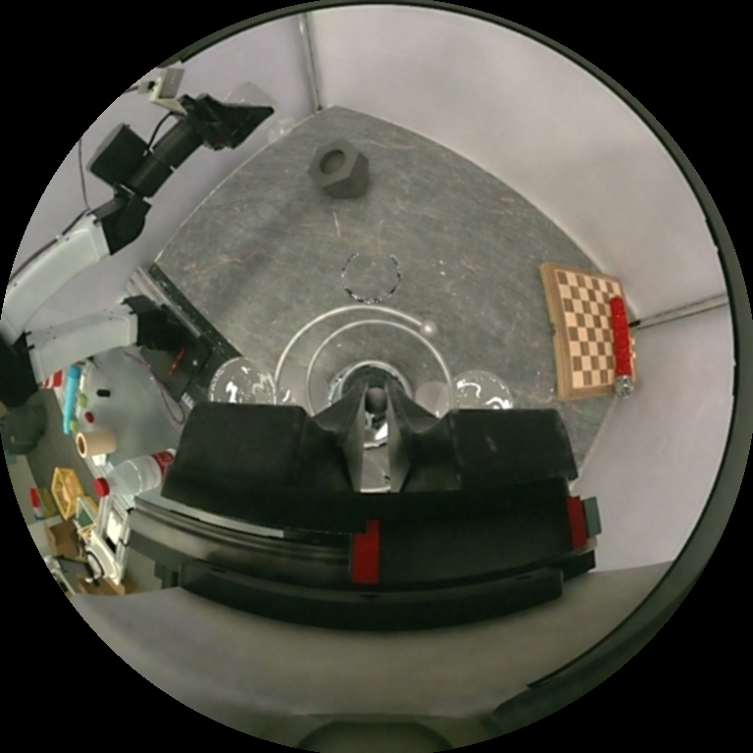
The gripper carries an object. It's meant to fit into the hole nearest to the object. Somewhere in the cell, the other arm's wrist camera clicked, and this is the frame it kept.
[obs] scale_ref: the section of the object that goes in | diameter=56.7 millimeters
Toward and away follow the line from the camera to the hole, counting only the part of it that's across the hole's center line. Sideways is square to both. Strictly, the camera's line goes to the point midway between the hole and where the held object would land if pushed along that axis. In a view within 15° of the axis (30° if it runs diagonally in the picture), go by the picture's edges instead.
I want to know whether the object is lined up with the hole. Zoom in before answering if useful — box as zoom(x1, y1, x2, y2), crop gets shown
zoom(260, 80, 380, 200)
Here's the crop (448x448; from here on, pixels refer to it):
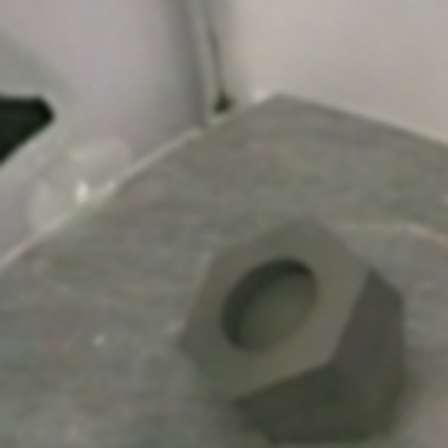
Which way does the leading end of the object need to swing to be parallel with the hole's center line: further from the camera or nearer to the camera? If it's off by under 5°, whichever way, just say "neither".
neither
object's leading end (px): (81,186)
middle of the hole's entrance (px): (267,303)
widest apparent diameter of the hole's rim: 111 px
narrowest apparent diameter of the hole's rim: 77 px
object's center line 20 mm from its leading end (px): (54,166)
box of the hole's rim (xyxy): [220, 258, 317, 351]
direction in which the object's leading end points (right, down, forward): [0.34, -0.19, 0.92]
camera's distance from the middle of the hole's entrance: 57.0 cm
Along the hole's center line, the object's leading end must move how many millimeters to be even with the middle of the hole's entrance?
Can't tell exactly from this far: probably 85 to 143 mm. A closer look would settle it.
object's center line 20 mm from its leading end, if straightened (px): (52,169)
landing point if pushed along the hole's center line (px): (230,284)
